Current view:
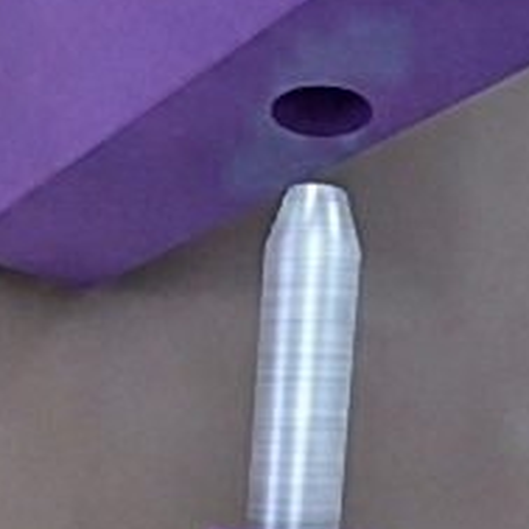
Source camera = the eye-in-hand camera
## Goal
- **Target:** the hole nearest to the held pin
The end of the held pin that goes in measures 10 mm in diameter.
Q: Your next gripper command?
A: Swing the held pin's tail end 10° toward the viewer, pivoting on its leading end. Move the held pin 2 mm away from the viewer. Then slide it straight in.
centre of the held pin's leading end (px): x=316, y=190
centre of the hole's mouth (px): x=321, y=112
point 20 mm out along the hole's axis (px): x=311, y=295
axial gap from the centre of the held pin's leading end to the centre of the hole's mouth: 10 mm
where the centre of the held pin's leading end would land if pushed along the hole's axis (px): x=321, y=100
